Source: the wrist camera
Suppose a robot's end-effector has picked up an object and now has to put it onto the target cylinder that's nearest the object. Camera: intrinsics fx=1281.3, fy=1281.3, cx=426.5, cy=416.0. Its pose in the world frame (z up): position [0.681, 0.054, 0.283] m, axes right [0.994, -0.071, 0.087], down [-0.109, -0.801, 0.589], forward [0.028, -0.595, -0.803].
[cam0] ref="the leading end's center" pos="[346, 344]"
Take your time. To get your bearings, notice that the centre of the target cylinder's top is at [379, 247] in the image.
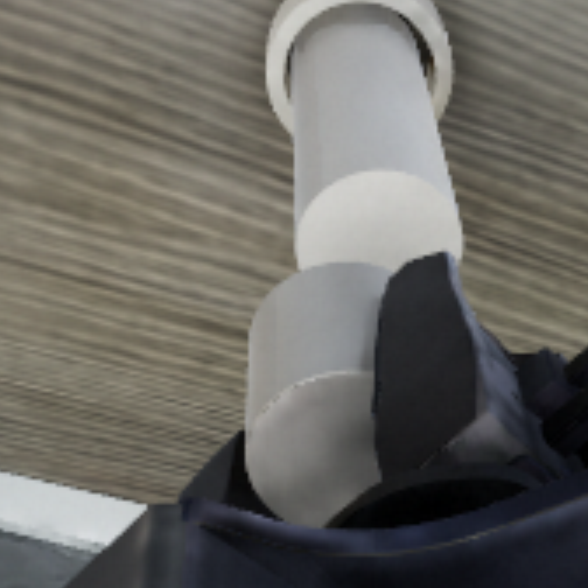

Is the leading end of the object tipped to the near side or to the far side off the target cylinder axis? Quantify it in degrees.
0 deg
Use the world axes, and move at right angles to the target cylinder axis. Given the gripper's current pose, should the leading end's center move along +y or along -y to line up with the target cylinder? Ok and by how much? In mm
1.0 mm -y
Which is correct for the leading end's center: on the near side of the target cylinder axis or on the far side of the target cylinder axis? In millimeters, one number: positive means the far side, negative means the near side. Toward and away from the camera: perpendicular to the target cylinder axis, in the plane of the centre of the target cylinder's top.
-0.8
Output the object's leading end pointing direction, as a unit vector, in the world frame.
[-0.01, -0.01, -1.00]
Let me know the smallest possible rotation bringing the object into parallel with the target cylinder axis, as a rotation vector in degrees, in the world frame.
[0, -1, 0]
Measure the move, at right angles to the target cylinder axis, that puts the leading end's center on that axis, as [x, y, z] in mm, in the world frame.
[6.8, -1.0, 0.0]
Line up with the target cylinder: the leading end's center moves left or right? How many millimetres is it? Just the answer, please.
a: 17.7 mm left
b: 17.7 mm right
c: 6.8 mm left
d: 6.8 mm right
d
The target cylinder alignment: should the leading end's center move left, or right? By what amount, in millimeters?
6.8 mm right
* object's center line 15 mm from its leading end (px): [350, 401]
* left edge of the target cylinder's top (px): [295, 254]
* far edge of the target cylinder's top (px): [385, 318]
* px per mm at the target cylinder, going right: 5.8
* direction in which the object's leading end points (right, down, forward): [-0.10, -0.58, 0.81]
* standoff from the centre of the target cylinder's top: 30.9 mm
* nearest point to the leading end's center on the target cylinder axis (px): [391, 345]
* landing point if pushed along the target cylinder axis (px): [339, 246]
